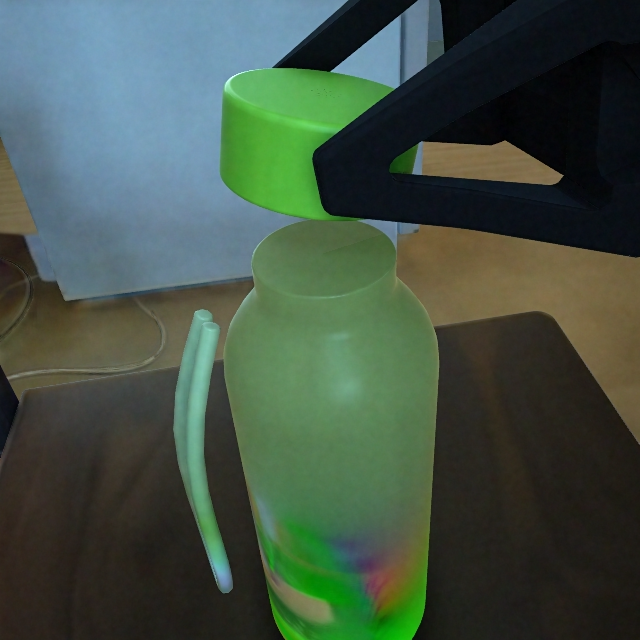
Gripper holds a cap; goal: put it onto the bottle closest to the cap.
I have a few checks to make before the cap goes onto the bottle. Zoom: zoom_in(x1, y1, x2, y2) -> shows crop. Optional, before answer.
zoom_in(150, 50, 460, 360)
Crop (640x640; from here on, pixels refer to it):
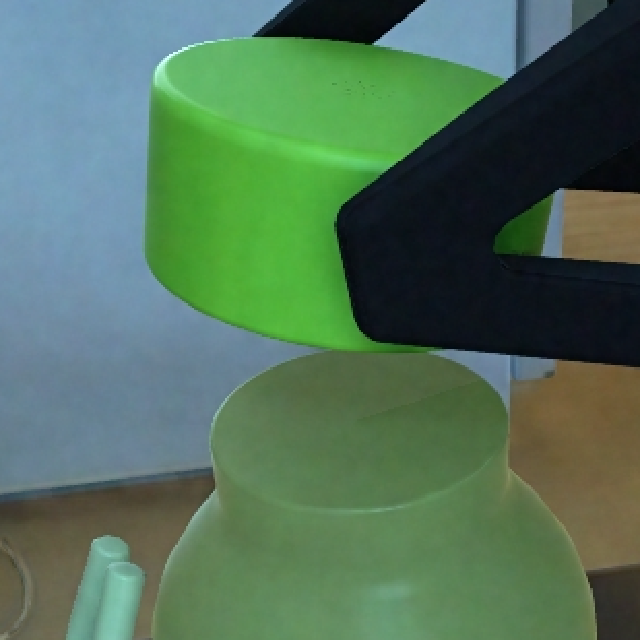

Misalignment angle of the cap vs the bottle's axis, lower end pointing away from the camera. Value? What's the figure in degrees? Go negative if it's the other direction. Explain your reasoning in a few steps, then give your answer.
If it were straight, the cap would be seen about 64° from end-on
It's seen about 68° from end-on
Its rear end leans 68 - 64 = 4° away from the camera, so its lower end points towards the camera
=> -4

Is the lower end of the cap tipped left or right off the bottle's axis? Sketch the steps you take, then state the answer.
Lower end at x=339, y=269
20 mm back along its center line: x=360, y=107
If it were straight, that would be at x=327, y=110
The difference has a component of 32.8 px right
At about 8.67 px/mm, that's 32.8 / 8.67 = 3.8 mm
Its rear end leans asin(3.8 / 20) = 11° that way, so its lower end points left
=> Left

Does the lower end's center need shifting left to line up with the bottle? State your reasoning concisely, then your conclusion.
Lower end at x=339, y=269, bottle at x=358, y=419
Gap along the axis ≈ 24.1 mm
Pushed straight on, it lands at x=350, y=431
Its miss has a component of 8.1 px left
Scale that way ≈ 7.32 px/mm
Offset = 8.1 / 7.32 = 1.1 mm
=> No

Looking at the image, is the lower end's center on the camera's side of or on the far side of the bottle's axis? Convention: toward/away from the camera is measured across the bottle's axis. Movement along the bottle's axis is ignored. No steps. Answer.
Camera's side

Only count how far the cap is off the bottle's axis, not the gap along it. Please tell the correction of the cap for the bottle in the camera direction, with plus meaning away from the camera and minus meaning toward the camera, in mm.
+3.0 mm

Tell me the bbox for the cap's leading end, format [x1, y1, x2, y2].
[142, 200, 530, 356]

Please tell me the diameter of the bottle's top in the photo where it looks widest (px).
302

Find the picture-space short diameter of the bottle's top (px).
165

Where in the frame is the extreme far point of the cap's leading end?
x=332, y=203

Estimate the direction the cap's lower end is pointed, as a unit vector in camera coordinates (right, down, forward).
[-0.13, 0.82, 0.56]
